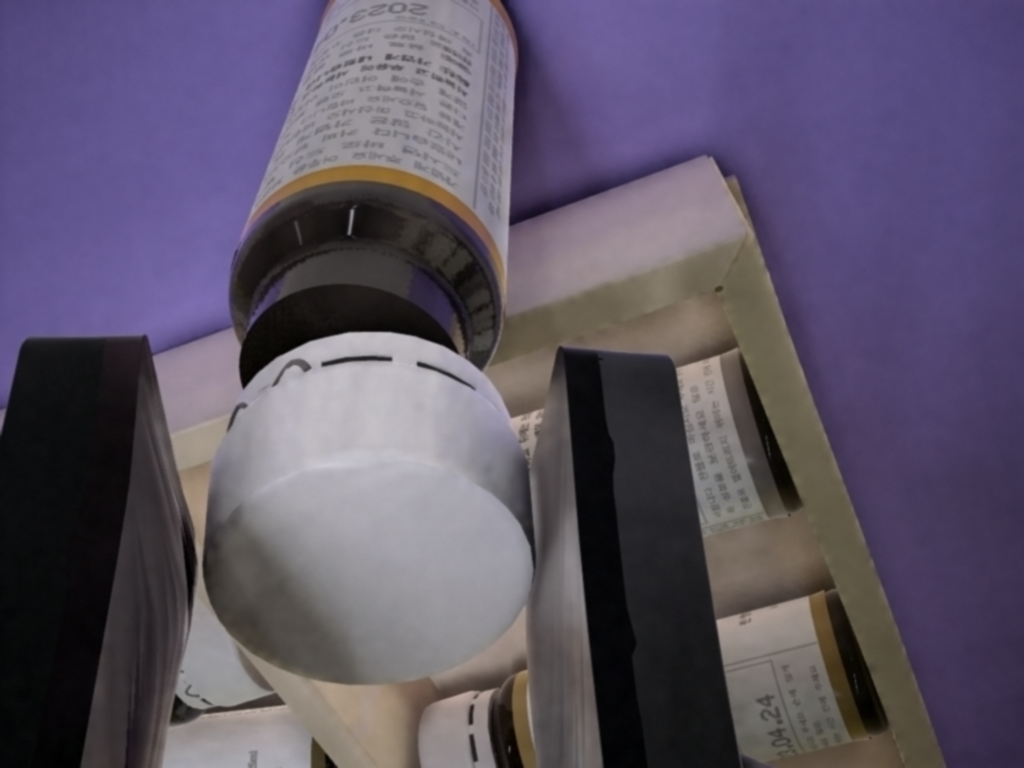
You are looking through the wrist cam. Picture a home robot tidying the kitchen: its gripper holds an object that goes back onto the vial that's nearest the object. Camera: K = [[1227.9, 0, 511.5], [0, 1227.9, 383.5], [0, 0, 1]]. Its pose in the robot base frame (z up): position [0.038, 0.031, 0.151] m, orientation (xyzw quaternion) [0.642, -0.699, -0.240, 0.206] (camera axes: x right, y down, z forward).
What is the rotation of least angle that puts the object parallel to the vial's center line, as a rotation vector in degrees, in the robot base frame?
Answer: [-6, 1, 0]

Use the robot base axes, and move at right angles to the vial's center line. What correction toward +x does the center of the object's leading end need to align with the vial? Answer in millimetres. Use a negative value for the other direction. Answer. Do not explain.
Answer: -1.8

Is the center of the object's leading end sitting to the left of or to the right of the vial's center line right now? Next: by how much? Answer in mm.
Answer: 2.4 mm right

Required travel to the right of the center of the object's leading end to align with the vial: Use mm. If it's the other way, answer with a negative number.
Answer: -2.4

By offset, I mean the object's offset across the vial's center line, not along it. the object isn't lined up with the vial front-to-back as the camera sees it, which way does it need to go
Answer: back, away from the camera

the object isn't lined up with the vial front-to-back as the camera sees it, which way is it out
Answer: forward, toward the camera

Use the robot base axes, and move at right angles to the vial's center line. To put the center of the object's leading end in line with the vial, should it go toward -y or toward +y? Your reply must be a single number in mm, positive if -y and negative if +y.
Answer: -3.1
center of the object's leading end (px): (371, 446)
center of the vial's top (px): (352, 379)
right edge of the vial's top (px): (463, 400)
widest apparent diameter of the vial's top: 227 px
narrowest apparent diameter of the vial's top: 177 px
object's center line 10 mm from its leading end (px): (371, 544)
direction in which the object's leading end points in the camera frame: [-0.09, -0.61, 0.79]
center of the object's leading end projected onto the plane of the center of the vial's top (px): (386, 359)
